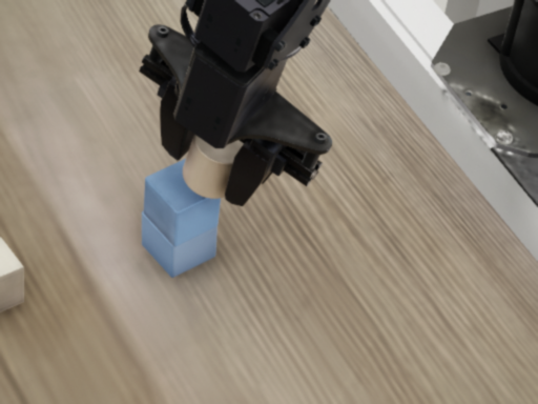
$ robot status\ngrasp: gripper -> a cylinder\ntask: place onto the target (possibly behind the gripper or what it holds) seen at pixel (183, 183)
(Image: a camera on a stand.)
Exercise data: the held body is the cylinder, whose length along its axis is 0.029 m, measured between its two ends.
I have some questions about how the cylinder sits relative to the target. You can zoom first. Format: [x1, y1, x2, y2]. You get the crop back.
[90, 60, 340, 310]
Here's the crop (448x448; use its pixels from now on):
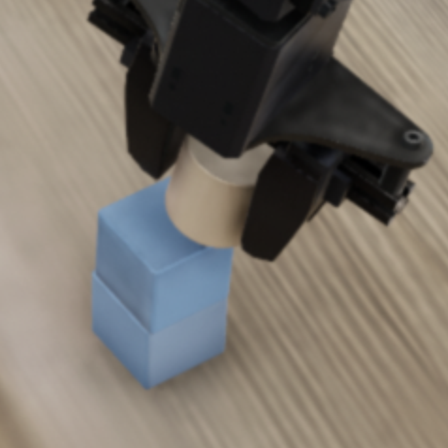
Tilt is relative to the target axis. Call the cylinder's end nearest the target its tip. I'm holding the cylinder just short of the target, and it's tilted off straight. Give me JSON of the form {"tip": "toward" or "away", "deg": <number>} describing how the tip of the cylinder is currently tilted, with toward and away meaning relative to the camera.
{"tip": "away", "deg": 6}
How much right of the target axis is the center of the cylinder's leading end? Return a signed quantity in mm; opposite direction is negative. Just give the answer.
13
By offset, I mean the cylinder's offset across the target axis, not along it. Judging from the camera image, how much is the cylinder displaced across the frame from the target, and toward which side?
13 mm toward the right
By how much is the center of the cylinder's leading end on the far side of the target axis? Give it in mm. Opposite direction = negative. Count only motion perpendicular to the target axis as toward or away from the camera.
-5
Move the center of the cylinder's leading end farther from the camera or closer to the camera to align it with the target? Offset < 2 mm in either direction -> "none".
Farther
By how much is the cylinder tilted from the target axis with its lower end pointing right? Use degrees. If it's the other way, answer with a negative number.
-10
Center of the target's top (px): (166, 220)
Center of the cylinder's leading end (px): (214, 208)
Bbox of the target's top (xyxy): [96, 170, 237, 272]
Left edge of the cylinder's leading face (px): (164, 198)
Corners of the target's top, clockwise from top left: (96, 208), (177, 170), (237, 232), (155, 272)
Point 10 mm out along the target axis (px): (168, 195)
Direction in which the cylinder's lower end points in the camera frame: [-0.25, 0.59, 0.77]
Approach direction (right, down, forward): [-0.09, 0.69, 0.72]
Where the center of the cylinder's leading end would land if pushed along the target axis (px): (212, 236)
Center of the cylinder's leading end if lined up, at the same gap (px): (168, 191)
